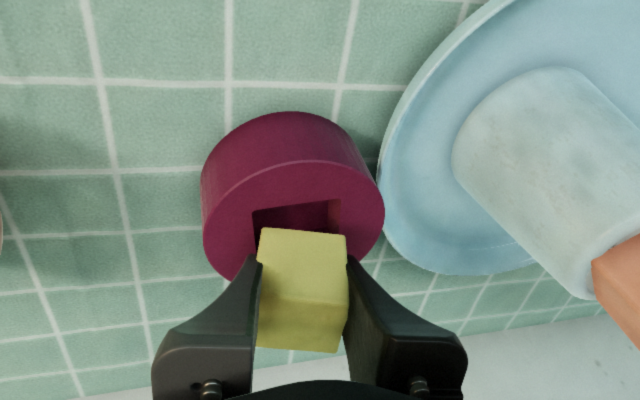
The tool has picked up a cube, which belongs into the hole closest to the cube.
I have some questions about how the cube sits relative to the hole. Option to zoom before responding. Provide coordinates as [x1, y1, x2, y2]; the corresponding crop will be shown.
[150, 120, 390, 360]
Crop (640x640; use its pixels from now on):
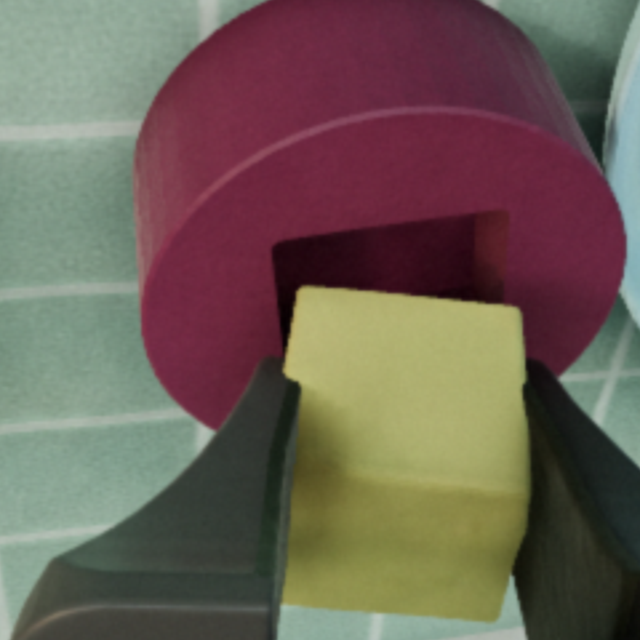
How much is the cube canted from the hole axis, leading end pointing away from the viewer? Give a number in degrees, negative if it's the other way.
4
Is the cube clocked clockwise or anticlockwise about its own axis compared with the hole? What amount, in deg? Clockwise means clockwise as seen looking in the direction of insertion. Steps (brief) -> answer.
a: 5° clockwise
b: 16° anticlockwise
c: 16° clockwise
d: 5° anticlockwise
Across its leading end, its midline runs from [294, 362] to [507, 381]
Matched to the hole, that would run from [294, 368] to [508, 374]
So it's rolled about 5° clockwise
Final answer: a
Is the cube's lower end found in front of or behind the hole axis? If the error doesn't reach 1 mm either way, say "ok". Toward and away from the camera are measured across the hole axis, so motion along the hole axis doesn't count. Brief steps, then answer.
Leading end at [401, 371], hole at [394, 307]
Gap along the axis ≈ 7.5 mm
Pushed straight in, it lands at [392, 337]
Its miss has a component of 28.2 px away from the viewer
Scale that way ≈ 4.11 px/mm
Offset = 28.2 / 4.11 = 6.9 mm
Final answer: behind
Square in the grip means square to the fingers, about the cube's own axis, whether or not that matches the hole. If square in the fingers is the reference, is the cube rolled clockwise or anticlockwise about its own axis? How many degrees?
1° anticlockwise
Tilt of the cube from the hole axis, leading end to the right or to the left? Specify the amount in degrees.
14° right
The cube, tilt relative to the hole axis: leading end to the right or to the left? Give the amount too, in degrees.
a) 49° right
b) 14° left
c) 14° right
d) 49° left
c
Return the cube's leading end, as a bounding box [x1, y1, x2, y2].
[292, 284, 523, 447]
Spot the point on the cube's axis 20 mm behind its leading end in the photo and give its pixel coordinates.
[394, 473]
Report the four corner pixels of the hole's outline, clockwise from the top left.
[270, 241], [510, 206], [499, 363], [288, 399]
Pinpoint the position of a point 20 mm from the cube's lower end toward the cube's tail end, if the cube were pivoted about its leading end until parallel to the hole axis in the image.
[428, 472]
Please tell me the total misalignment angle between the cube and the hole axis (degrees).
15
